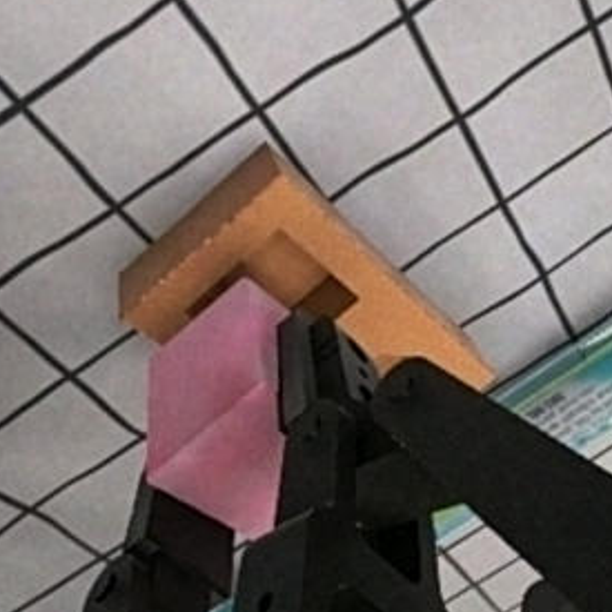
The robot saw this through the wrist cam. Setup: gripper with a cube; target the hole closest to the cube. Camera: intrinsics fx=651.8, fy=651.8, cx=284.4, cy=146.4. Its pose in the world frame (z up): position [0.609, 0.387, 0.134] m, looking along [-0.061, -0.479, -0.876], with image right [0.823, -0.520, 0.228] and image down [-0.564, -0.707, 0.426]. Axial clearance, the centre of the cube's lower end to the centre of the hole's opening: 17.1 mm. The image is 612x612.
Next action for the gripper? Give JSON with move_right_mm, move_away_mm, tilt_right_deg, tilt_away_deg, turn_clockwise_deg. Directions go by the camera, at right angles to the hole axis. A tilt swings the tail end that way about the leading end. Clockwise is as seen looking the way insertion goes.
{"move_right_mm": 11.3, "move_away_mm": 3.3, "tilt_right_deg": 3, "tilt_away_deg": 1, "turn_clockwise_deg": 1}
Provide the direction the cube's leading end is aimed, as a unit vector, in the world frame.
[0.04, -0.03, -1.00]
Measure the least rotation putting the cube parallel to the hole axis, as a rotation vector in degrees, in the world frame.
[2, 2, 0]
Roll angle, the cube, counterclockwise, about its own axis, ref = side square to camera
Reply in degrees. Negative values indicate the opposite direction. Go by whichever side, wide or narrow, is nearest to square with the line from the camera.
+35
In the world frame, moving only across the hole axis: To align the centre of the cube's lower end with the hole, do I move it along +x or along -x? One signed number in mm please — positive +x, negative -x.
+9
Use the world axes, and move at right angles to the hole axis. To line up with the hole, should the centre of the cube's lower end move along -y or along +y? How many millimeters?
-y, 7 mm
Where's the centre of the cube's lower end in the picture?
(243, 352)
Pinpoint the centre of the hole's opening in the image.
(274, 305)
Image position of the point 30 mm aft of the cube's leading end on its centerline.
(261, 452)
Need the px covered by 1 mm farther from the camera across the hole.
2.8
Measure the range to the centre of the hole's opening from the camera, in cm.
18.8 cm
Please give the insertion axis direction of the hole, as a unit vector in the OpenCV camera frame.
[-0.23, -0.43, 0.88]
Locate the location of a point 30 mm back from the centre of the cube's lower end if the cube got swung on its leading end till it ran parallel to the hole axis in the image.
(268, 451)
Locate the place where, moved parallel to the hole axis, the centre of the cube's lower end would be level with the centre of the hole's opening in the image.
(233, 308)
